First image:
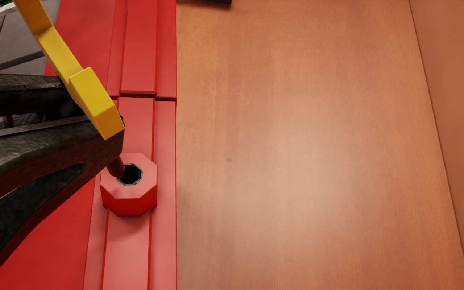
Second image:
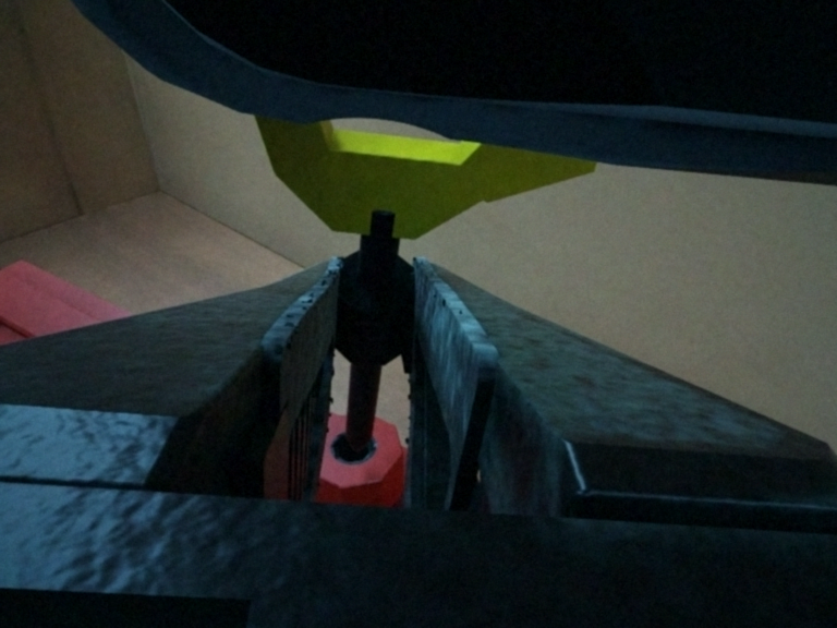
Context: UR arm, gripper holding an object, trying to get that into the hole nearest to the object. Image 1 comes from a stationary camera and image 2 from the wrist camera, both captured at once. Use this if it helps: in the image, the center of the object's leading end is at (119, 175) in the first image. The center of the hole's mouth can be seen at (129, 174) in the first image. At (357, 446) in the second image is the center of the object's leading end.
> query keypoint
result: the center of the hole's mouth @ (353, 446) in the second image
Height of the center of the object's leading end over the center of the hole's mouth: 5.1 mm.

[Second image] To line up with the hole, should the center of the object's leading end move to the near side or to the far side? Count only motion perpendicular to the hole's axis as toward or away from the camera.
Far side
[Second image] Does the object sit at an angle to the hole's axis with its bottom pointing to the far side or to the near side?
Far side
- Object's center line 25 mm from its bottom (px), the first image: (106, 147)
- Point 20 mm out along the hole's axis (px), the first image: (126, 143)
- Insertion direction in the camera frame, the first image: [-0.12, 0.61, 0.79]
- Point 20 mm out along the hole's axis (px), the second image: (348, 384)
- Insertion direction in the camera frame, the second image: [0.00, 0.80, 0.60]
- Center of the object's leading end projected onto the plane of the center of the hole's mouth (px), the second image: (358, 462)
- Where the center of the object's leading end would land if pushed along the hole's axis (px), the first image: (120, 182)
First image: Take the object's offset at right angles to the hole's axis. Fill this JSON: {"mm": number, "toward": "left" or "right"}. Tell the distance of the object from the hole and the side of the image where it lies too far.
{"mm": 3.5, "toward": "left"}
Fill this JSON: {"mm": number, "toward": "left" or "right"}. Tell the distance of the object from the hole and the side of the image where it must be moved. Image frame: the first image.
{"mm": 3.5, "toward": "right"}
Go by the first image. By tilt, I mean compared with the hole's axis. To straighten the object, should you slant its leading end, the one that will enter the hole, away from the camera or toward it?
toward
